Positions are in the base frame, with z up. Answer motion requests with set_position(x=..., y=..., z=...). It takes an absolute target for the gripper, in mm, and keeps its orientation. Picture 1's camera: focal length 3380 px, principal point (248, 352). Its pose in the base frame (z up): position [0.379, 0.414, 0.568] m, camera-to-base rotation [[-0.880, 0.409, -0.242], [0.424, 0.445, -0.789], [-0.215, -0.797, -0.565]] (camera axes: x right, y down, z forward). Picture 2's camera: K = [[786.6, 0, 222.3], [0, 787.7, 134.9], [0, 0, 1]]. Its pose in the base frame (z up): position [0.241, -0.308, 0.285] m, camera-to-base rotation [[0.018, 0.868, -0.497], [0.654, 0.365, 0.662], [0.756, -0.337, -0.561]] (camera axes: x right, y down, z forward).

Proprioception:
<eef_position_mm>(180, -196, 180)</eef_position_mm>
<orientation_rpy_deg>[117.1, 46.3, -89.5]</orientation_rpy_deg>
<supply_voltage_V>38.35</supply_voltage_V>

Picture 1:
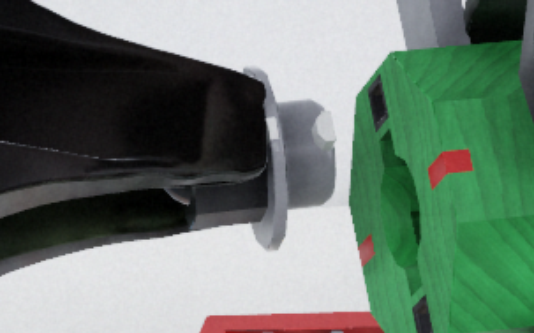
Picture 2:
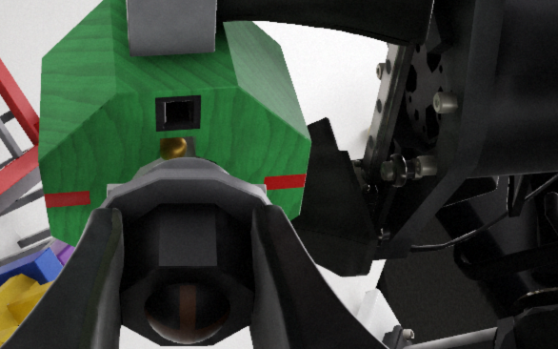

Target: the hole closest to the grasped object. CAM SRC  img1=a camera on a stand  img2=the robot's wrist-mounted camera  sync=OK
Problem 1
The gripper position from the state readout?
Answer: (180, -196, 180)
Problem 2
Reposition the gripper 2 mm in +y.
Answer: set_position(x=180, y=-194, z=180)
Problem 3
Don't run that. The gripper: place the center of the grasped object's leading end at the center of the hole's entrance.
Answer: set_position(x=171, y=-184, z=165)
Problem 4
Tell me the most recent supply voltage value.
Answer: 38.35 V
